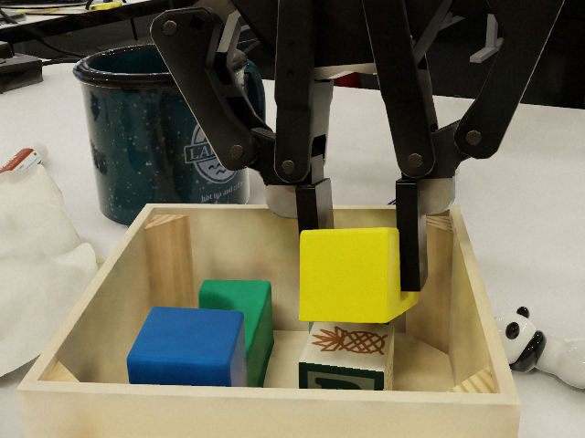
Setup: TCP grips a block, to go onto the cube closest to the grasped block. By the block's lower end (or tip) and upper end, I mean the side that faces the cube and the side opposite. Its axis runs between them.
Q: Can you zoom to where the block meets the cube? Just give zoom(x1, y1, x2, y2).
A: zoom(220, 178, 480, 438)
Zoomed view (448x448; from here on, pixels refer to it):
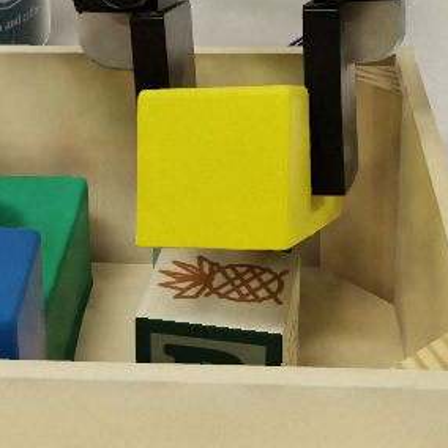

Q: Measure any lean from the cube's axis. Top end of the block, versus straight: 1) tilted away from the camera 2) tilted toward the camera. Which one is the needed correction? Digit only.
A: 2

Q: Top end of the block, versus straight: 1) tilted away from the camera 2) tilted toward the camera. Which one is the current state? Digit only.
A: 1

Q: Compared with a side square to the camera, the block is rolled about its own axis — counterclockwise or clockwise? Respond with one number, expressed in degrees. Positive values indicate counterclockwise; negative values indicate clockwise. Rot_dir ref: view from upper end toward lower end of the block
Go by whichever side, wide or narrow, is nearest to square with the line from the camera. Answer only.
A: -13.0

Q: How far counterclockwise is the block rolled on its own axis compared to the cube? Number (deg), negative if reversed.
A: -3.3

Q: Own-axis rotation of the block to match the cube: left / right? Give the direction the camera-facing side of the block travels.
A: Right

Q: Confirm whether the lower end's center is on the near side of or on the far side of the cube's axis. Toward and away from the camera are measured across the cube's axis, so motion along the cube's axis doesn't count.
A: Near side

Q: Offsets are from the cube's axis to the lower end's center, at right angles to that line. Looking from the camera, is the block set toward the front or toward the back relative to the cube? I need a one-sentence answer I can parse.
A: It is set toward the front.

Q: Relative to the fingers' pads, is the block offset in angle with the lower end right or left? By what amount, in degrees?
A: Right, 0.1 deg

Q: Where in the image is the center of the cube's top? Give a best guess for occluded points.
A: [220, 282]

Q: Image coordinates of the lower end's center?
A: [247, 230]

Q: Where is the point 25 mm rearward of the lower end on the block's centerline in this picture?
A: [244, 106]

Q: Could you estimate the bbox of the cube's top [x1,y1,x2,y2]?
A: [130, 237, 303, 334]

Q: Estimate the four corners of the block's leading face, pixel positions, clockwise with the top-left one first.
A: [132, 248], [213, 214], [342, 216], [290, 251]

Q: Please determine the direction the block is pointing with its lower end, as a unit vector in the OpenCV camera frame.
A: [0.02, 1.00, -0.01]

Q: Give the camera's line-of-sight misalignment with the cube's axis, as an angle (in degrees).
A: 57.0 deg

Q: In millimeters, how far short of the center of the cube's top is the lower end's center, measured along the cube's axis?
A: 14 mm

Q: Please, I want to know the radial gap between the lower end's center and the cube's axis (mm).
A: 6 mm
